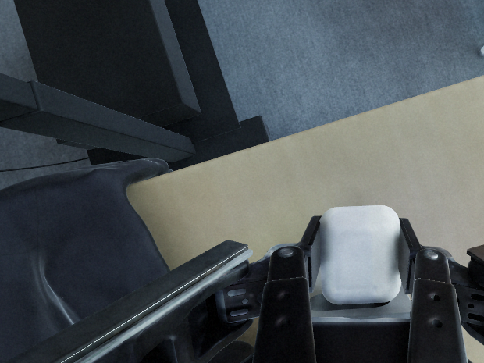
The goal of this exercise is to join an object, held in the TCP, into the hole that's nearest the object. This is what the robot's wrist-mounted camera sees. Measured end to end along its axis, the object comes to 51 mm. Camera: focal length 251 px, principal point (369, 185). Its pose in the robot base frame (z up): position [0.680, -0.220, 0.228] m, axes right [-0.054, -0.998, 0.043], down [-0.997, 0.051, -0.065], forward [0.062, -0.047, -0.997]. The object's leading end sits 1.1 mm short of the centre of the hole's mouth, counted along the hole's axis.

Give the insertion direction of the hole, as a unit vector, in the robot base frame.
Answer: [-1.00, 0.00, 0.00]

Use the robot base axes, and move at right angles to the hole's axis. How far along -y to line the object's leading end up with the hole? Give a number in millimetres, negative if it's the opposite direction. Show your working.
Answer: Move right ≈ -6.5 mm, along [0.00, -1.00, -0.03]
Move to the far side ≈ 5.6 mm, along [0.00, 0.03, -1.00]
y: -6.5 × -1.0 + 5.6 × 0.03 = 6.7 mm
So: -6.7

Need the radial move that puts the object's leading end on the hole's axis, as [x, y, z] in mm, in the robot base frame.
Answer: [0.0, 6.7, -5.4]

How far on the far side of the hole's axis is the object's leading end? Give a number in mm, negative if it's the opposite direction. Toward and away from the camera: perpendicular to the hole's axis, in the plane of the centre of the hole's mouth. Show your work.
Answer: Leading end at (361, 300), hole at (349, 299)
Gap along the axis ≈ 1.1 mm
Pushed straight in, it lands at (361, 302)
Its miss has a component of 4.0 px to the near side
Scale that way ≈ 0.71 px/mm
Offset = 4.0 / 0.71 = 5.6 mm
So: -5.6

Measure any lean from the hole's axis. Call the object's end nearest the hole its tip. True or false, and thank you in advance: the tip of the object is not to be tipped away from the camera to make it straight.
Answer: True

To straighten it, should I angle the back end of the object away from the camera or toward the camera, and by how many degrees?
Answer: Away from the camera, 9 degrees
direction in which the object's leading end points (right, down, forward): [0.03, 1.00, 0.09]
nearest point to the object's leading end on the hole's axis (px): (349, 297)
